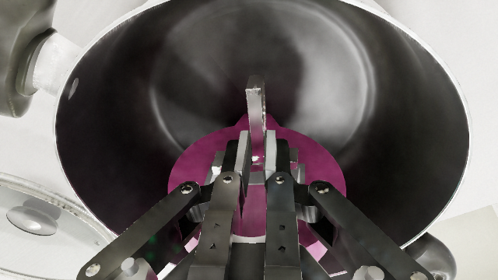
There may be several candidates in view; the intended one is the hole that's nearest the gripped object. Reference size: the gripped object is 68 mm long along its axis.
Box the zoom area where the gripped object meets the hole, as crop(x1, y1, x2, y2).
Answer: crop(130, 60, 320, 250)
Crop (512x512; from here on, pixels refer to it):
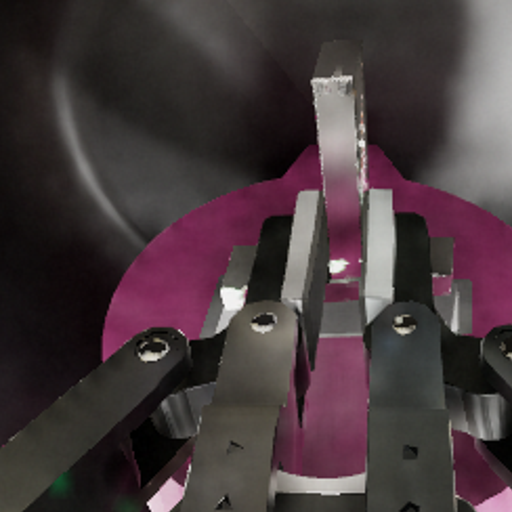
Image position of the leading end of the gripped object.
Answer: (341, 283)
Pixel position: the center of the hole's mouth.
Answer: (341, 308)
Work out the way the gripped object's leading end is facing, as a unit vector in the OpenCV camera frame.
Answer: [0.09, 0.70, 0.71]
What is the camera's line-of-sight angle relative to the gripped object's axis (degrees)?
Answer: 39
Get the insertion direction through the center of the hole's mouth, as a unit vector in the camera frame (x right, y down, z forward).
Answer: [0.00, 0.77, 0.63]
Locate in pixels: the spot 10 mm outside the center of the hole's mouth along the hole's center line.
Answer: (341, 280)
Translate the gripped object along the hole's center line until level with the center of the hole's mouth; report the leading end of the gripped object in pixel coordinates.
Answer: (340, 308)
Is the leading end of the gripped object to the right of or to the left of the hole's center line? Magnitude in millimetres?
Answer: 0 mm
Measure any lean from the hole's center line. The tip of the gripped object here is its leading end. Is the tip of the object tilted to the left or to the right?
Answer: The tip is tilted to the right.
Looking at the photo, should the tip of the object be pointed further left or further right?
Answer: It should be pointed further left.
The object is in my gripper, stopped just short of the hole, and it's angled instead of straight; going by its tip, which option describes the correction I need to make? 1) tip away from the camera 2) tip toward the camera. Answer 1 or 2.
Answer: 2
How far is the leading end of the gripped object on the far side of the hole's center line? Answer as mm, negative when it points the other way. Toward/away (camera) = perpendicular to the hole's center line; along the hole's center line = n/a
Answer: 0
